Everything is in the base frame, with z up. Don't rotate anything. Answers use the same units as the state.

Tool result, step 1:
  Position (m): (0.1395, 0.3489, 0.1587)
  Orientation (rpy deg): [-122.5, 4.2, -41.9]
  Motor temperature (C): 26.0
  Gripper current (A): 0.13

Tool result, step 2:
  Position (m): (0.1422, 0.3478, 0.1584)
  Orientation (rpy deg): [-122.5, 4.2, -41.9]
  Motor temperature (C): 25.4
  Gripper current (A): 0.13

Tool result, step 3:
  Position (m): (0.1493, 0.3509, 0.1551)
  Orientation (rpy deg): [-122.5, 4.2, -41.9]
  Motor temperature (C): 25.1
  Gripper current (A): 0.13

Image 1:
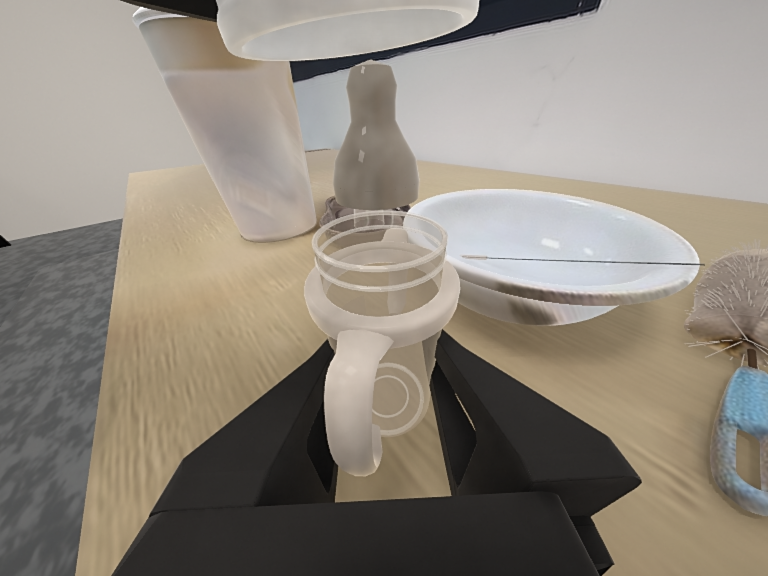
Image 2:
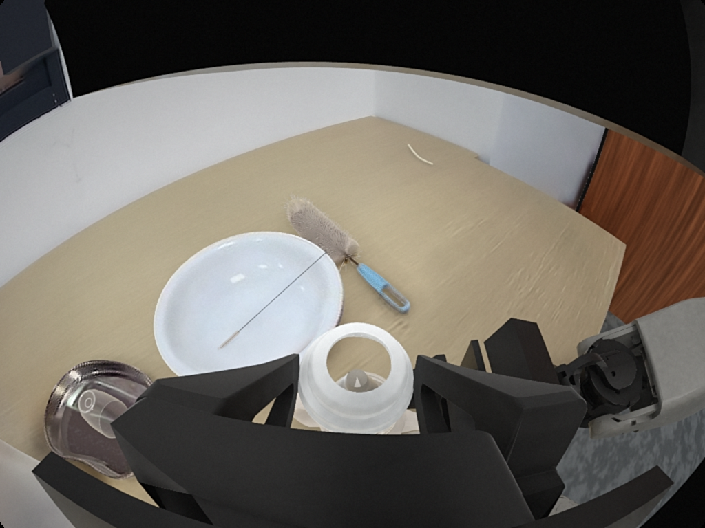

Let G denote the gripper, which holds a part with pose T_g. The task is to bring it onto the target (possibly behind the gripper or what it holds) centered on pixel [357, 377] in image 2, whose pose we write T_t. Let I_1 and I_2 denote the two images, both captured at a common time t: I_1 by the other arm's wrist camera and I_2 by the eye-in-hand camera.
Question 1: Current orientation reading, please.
[-122.5, 4.2, -41.9]
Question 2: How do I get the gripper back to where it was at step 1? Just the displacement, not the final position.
(-0.0098, -0.0020, 0.0036)
